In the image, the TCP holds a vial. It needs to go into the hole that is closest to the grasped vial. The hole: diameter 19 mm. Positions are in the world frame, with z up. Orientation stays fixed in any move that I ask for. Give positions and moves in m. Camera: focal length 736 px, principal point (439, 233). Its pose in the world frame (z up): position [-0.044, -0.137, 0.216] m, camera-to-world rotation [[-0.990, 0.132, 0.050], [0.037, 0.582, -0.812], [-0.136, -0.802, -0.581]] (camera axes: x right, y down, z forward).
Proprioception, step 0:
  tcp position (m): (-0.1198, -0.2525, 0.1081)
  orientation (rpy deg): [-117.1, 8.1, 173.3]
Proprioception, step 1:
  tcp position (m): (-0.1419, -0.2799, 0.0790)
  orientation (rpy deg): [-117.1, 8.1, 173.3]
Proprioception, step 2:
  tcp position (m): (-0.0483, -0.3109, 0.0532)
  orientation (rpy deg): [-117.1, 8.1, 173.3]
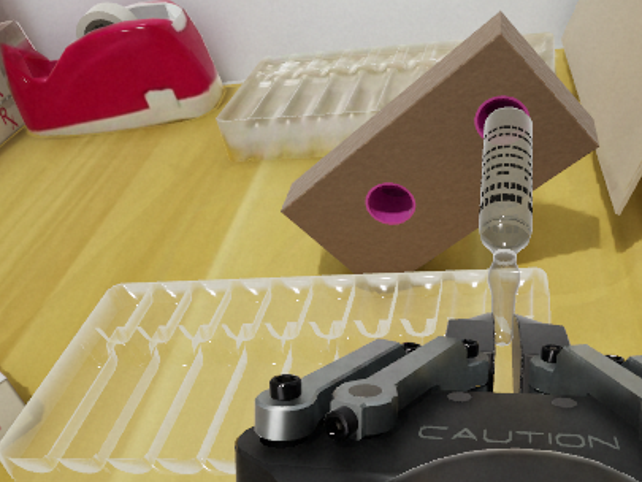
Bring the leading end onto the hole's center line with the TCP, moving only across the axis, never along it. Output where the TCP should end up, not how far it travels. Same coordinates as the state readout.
(-0.0458, -0.3112, 0.0516)

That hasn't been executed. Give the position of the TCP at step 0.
(-0.1198, -0.2525, 0.1081)

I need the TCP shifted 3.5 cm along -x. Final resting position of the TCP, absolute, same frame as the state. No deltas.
(-0.0833, -0.3109, 0.0532)
